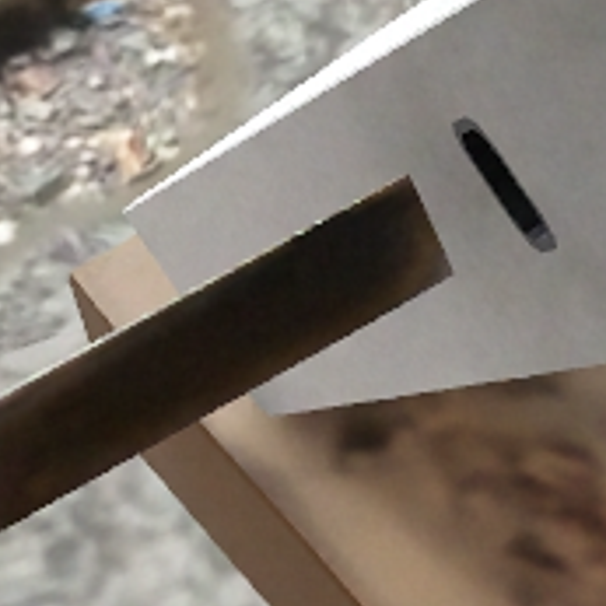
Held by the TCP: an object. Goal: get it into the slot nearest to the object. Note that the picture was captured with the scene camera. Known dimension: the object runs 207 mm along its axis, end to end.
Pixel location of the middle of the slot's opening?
(504, 185)

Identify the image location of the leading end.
(430, 224)

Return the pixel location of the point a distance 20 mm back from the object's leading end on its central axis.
(222, 339)

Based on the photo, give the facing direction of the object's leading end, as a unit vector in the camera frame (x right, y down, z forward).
[0.83, -0.44, 0.35]

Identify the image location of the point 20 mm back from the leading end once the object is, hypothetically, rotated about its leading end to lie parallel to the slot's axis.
(232, 369)

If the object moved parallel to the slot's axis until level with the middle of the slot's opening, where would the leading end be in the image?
(501, 172)

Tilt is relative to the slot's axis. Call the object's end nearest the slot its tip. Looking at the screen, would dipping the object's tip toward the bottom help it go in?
No

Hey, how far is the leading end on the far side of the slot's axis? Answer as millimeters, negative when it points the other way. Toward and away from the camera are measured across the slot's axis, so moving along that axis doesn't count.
-1.2

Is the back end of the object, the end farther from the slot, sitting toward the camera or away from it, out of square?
Toward the camera
